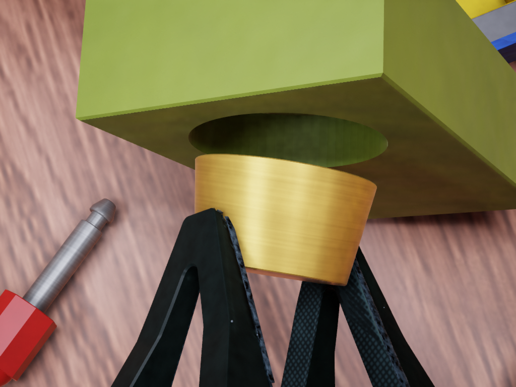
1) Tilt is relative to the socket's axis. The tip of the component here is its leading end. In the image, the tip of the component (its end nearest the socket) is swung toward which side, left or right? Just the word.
right
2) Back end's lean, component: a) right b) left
b
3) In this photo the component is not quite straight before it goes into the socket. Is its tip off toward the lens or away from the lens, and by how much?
Toward the lens, 6°
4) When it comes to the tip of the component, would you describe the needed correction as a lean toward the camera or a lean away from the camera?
Away
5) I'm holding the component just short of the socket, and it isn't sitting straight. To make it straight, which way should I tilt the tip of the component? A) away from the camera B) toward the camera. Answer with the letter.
A
